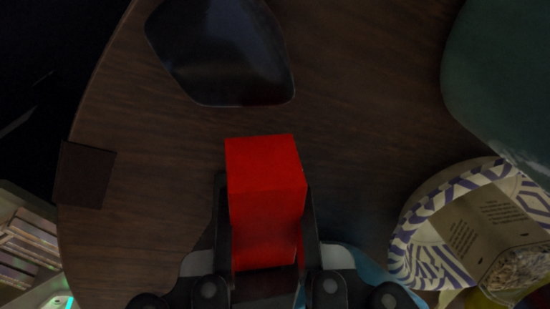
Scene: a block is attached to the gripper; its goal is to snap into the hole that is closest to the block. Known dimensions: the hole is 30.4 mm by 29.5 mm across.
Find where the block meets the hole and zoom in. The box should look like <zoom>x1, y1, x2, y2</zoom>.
<zoom>100, 30, 350, 280</zoom>
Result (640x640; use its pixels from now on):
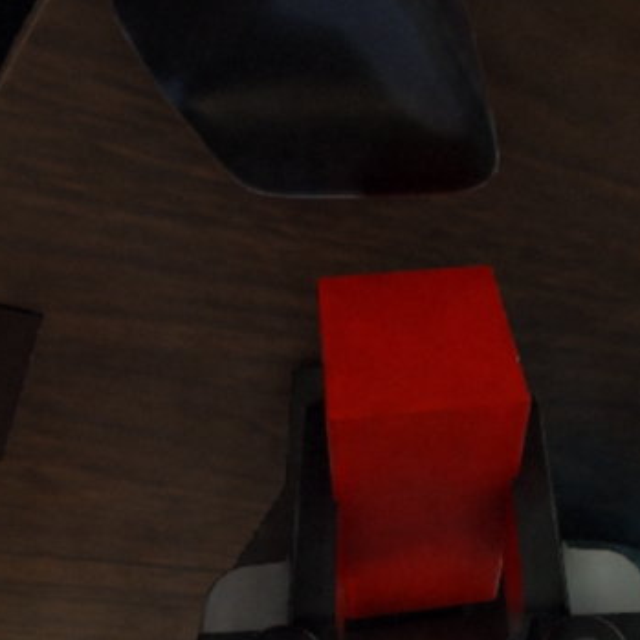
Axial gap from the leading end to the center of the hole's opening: 5 mm
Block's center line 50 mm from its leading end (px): x=416, y=375
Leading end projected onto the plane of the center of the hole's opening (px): x=411, y=557
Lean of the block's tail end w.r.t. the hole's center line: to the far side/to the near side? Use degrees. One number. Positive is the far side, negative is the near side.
-6
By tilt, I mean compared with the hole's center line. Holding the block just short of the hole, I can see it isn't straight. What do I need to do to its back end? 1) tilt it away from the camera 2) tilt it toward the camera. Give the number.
1
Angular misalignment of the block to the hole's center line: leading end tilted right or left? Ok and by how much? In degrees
Right, 1°
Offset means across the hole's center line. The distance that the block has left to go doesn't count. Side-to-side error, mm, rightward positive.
5 mm
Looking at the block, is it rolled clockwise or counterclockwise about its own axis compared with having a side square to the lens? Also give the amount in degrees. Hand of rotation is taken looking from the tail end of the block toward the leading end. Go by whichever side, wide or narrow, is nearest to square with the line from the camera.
Counterclockwise, 9°
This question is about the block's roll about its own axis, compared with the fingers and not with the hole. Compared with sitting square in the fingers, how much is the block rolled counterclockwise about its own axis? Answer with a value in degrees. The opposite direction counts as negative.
6
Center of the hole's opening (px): x=388, y=556
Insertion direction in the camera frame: [-0.05, 0.78, 0.62]
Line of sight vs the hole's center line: 35°
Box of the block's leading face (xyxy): [334, 473, 496, 622]
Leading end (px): x=411, y=542
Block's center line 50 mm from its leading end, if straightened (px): x=419, y=351
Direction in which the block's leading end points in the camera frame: [-0.04, 0.71, 0.70]
